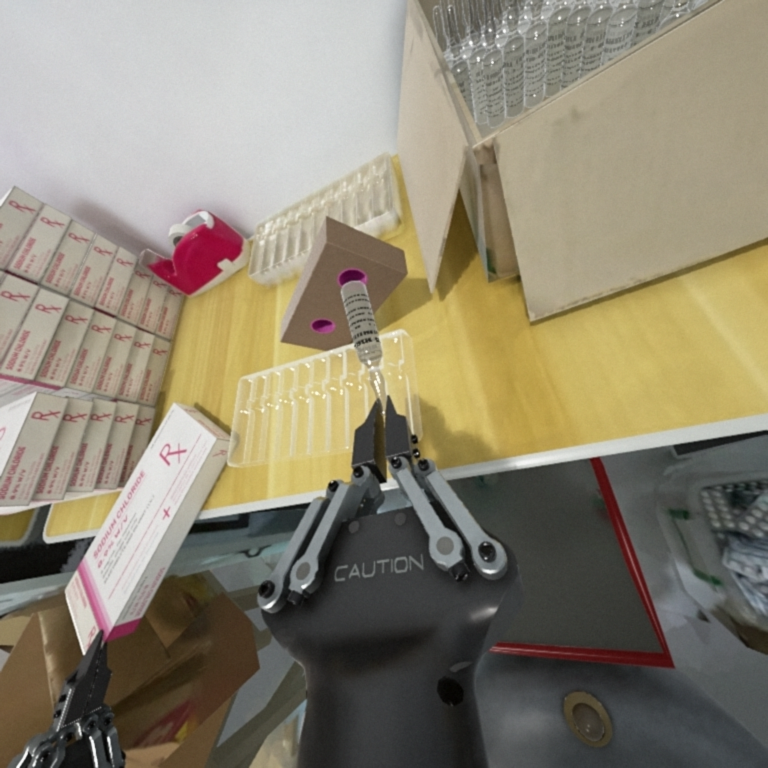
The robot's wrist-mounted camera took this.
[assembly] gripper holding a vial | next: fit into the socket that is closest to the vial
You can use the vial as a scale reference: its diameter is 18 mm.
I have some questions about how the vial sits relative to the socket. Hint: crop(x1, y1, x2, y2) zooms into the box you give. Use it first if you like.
crop(290, 240, 420, 370)
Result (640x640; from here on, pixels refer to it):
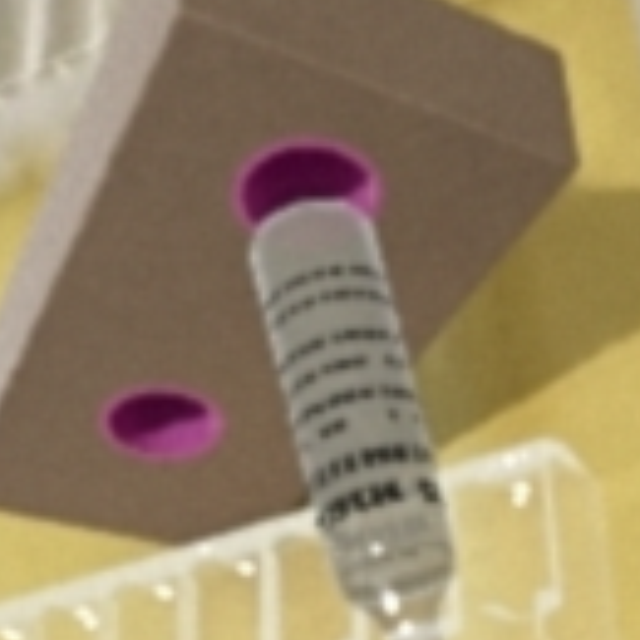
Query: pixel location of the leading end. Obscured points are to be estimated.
(309, 233)
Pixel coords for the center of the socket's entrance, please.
(308, 197)
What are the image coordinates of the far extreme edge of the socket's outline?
(311, 243)
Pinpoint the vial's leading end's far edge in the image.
(308, 265)
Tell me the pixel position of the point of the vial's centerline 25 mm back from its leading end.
(350, 392)
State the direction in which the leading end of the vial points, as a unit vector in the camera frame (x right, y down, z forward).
[-0.25, -0.95, 0.17]
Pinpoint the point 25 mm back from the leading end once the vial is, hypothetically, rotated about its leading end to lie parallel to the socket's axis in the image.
(318, 376)
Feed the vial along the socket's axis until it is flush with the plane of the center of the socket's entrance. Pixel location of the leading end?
(307, 211)
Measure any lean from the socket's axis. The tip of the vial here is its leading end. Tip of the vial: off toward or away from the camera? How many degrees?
Toward, 13°
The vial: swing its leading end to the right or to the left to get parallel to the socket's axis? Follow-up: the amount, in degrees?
10° right
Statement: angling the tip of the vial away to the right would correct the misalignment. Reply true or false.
true
